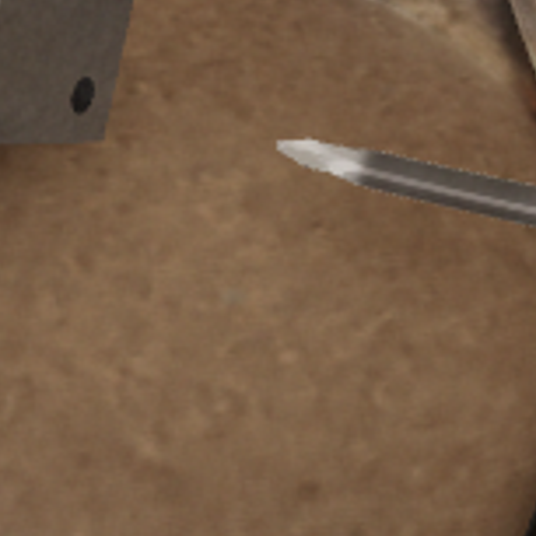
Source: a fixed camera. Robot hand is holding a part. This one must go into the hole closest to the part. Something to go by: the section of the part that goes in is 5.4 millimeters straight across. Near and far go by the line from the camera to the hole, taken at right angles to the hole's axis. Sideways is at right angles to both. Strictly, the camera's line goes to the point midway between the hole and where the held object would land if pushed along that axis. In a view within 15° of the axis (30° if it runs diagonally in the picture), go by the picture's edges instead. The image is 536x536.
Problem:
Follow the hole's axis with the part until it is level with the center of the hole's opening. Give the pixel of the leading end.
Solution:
(77, 92)
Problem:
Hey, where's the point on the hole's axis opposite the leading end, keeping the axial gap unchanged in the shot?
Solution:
(282, 148)
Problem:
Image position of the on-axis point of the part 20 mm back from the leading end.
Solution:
(407, 177)
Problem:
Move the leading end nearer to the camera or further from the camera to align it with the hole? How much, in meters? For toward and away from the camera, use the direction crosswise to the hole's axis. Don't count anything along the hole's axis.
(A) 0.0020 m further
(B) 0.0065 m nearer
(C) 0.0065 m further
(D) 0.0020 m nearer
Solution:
A
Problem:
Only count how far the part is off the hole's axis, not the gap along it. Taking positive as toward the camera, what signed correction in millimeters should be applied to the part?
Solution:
-2.0 mm
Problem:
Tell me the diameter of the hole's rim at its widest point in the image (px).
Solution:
38
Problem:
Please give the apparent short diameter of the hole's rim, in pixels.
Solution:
21
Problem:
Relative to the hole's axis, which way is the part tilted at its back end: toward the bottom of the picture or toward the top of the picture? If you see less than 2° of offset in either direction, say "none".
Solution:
none
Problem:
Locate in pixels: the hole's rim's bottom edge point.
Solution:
(77, 114)
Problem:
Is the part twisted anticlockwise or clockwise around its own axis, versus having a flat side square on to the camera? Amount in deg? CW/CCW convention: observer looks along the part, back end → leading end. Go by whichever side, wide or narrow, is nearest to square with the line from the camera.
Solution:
Unclear from this view: somewhere between 13.0° clockwise and 32.0° anticlockwise. I'd look again from closer, or from another side.
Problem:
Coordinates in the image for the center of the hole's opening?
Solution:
(83, 95)
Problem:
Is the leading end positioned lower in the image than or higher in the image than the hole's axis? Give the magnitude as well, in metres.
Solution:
0.0003 m higher
